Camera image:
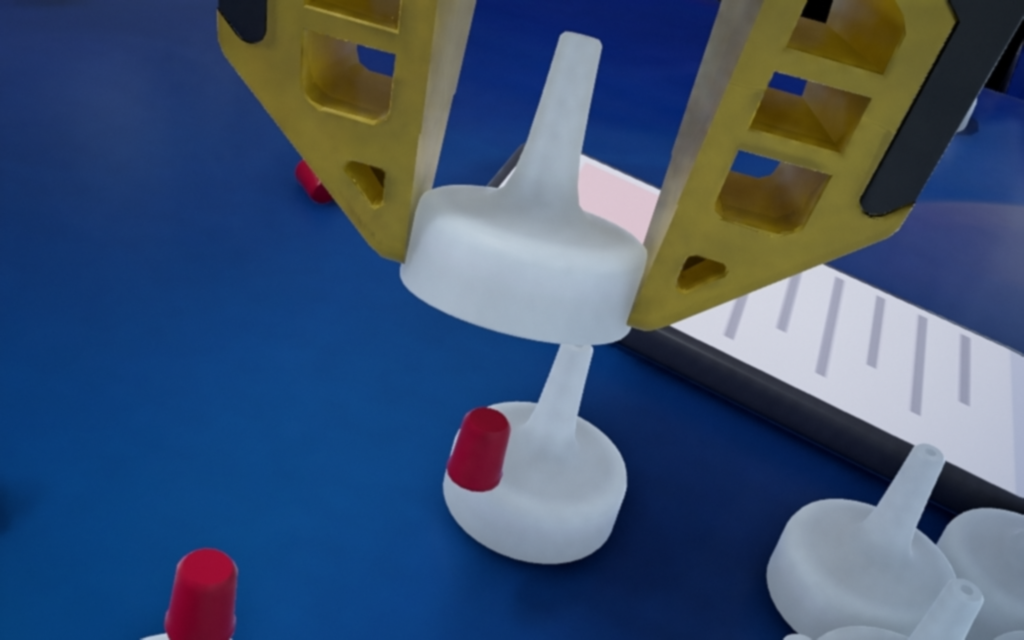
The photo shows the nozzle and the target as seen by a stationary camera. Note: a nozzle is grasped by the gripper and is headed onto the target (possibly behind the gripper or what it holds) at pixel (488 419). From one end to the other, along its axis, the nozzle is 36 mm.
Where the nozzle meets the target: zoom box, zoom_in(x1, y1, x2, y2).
zoom_in(250, 10, 770, 530)
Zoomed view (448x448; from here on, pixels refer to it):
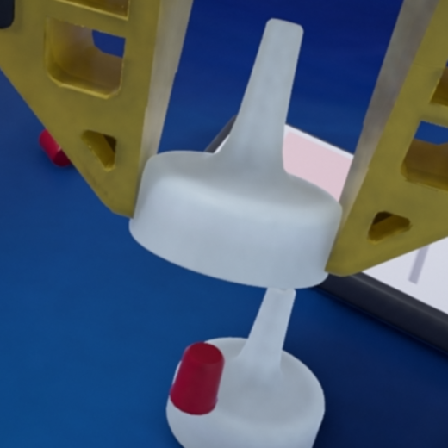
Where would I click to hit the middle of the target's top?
(205, 352)
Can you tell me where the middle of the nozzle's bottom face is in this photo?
(228, 248)
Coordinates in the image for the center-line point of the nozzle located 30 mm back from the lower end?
(276, 62)
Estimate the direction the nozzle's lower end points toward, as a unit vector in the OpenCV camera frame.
[-0.24, 0.92, 0.30]
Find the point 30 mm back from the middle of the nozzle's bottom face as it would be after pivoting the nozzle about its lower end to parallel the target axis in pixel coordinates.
(276, 76)
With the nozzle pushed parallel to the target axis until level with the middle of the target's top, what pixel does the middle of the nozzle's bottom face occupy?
(198, 356)
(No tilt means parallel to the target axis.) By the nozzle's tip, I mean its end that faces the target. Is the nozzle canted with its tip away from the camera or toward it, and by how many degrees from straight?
Tip toward the camera, 15°
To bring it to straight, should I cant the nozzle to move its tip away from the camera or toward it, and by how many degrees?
Tip away from the camera, 15°
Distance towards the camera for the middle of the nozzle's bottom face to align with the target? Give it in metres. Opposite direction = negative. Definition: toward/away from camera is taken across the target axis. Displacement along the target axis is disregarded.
-0.0016
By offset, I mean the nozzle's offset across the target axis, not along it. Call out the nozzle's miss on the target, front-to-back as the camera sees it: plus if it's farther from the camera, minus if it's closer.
-1.6 mm
